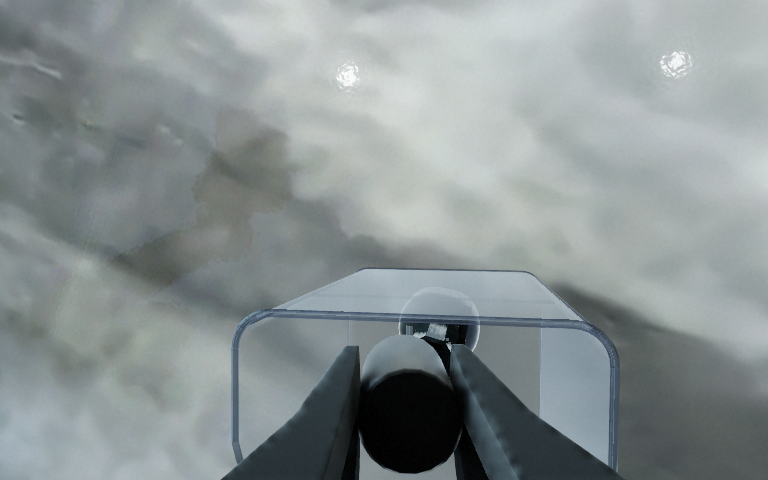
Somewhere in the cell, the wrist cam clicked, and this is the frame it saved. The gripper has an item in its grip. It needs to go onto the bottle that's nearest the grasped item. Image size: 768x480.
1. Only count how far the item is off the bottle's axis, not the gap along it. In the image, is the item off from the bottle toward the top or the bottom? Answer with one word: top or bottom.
top
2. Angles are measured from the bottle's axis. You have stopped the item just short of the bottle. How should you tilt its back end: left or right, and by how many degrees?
Left, 9°
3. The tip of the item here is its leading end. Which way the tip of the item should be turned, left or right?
It should be turned to the right.
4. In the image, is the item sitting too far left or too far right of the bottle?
Left
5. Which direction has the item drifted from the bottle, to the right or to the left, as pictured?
It has drifted to the left.
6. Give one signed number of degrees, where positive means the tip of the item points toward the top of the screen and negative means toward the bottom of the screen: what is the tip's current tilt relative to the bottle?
-5
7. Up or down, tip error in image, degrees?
Down 5°
